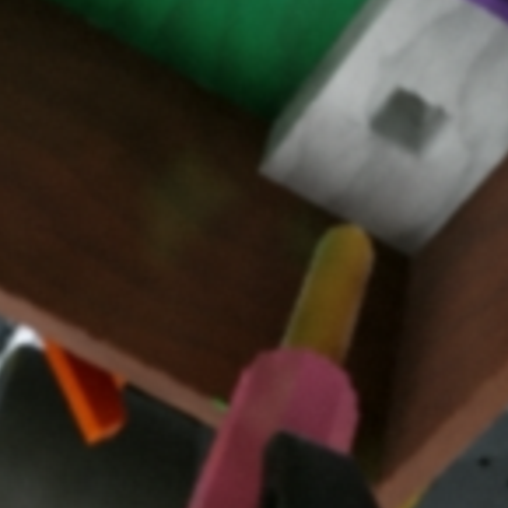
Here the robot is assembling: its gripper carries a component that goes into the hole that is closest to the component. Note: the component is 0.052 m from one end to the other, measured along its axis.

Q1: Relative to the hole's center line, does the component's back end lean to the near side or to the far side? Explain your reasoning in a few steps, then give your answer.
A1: If it were straight, the component would be seen about 45° from end-on
It's seen about 32° from end-on
Its back end leans 45 - 32 = 13° to the near side, so its leading end points to the far side
=> Near side

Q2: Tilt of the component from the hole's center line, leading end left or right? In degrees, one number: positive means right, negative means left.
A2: 3
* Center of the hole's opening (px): [409, 122]
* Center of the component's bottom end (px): [350, 236]

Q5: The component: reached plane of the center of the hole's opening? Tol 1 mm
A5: No
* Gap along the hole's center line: 21.9 mm
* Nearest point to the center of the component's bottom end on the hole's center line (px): [389, 244]
